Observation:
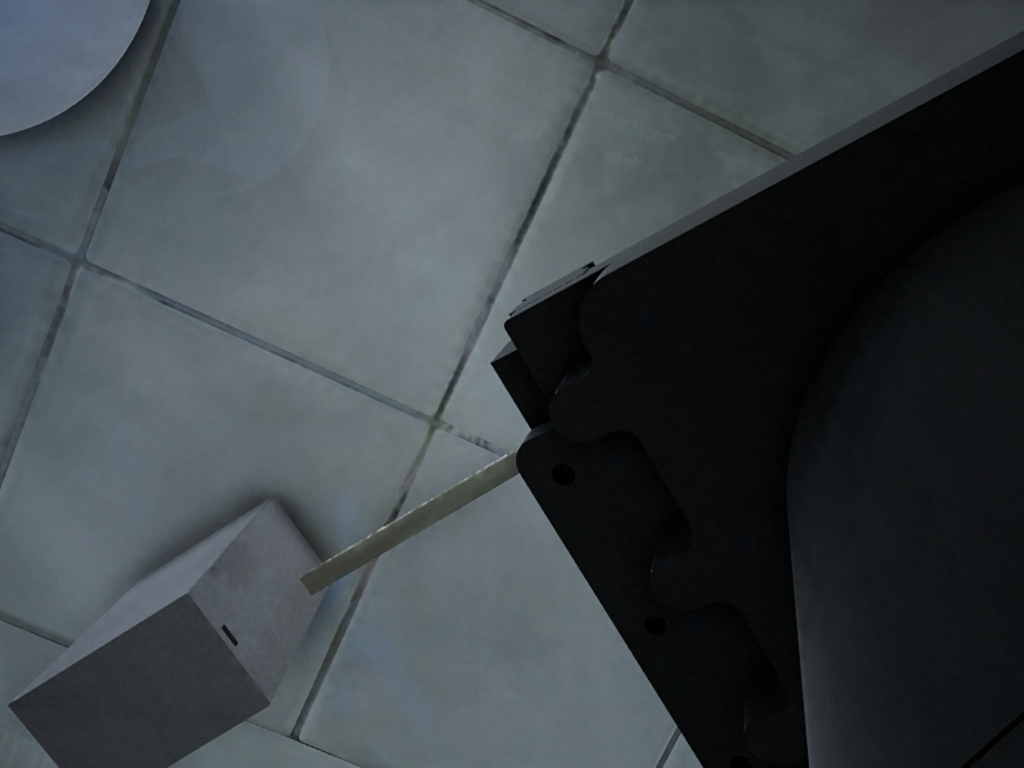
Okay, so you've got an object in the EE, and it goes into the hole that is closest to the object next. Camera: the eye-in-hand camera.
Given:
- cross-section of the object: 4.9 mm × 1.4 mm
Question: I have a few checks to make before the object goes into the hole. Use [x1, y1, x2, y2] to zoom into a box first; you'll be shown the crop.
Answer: [150, 470, 440, 760]
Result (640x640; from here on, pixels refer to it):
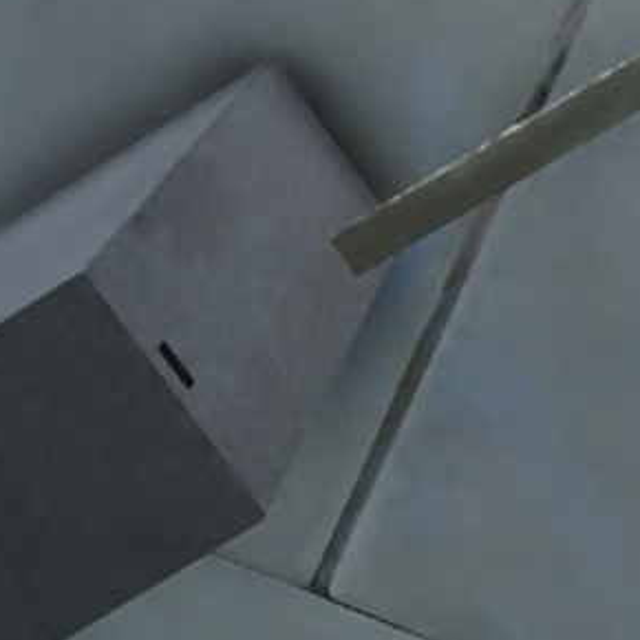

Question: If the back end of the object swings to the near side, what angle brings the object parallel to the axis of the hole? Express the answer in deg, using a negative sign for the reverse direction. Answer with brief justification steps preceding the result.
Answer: Leading end at (344, 255)
20 mm back along its center line: (515, 154)
If it were straight, that would be at (511, 152)
The difference has a component of 1.7 px to the far side
At about 3.2 px/mm, that's 1.7 / 3.2 = 0.5 mm
Its back end leans asin(0.5 / 20) = 1° that way, so its leading end points to the near side
Answer: +1

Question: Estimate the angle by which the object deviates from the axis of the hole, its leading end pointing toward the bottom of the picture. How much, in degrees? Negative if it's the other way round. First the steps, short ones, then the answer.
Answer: Leading end at (344, 255)
20 mm back along its center line: (515, 154)
If it were straight, that would be at (511, 152)
The difference has a component of 3.9 px toward the bottom of the picture
At about 10.15 px/mm, that's 3.9 / 10.15 = 0.4 mm
Its back end leans asin(0.4 / 20) = 1° that way, so its leading end points toward the top of the picture
Answer: -1

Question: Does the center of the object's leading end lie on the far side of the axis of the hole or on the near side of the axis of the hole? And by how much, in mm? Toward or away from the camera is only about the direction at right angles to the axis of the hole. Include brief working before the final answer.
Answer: Leading end at (344, 255), hole at (176, 365)
Gap along the axis ≈ 21.9 mm
Pushed straight in, it lands at (165, 366)
Its miss has a component of 10.3 px to the near side
Scale that way ≈ 5.34 px/mm
Offset = 10.3 / 5.34 = 1.9 mm
Answer: near side, 1.9 mm

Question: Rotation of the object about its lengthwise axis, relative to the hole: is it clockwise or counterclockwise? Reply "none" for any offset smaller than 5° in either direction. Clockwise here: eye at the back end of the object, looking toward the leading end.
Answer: none
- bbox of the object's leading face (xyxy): [329, 233, 359, 277]
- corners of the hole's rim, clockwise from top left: (163, 339), (195, 381), (189, 391), (156, 348)
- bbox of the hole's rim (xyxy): [156, 339, 195, 391]
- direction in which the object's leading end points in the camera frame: [-0.86, 0.51, 0.05]
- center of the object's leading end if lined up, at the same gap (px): (354, 255)
